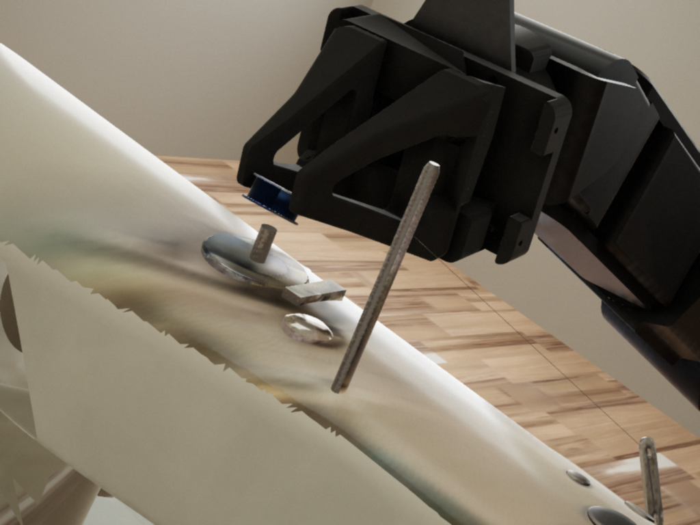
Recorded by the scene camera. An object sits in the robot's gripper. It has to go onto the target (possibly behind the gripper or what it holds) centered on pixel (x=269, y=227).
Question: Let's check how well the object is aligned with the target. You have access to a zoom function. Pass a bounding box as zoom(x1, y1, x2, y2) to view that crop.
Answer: zoom(220, 160, 320, 260)
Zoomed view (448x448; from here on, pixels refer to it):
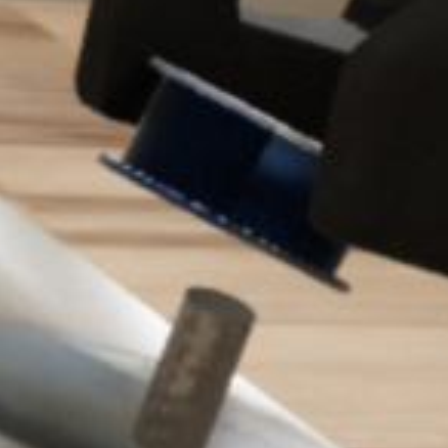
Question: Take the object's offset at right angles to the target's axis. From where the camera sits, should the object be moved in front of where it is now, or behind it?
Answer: in front
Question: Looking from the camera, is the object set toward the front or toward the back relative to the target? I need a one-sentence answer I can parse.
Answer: It is set toward the back.
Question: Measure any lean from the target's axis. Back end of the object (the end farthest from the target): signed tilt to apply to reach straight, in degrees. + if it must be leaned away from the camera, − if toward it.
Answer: -17°
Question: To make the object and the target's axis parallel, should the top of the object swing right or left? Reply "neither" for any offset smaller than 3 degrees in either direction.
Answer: left
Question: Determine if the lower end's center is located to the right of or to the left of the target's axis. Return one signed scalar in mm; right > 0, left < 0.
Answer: -2.0
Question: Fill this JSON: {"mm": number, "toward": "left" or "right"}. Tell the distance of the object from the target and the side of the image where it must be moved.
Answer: {"mm": 2.0, "toward": "right"}
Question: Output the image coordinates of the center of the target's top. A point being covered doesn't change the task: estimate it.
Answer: [221, 304]
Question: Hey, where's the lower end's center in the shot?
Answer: [222, 228]
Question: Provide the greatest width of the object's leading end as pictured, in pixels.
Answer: 283 px
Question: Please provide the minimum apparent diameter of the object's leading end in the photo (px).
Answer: 6 px
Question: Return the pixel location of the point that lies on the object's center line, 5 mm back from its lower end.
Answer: [253, 168]
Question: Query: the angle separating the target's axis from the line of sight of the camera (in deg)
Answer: 71 degrees
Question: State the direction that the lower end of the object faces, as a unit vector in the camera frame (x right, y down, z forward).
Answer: [-0.47, 0.88, 0.02]
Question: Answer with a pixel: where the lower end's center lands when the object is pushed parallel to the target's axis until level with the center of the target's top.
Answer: [198, 287]
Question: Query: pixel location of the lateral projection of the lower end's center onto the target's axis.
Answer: [244, 244]
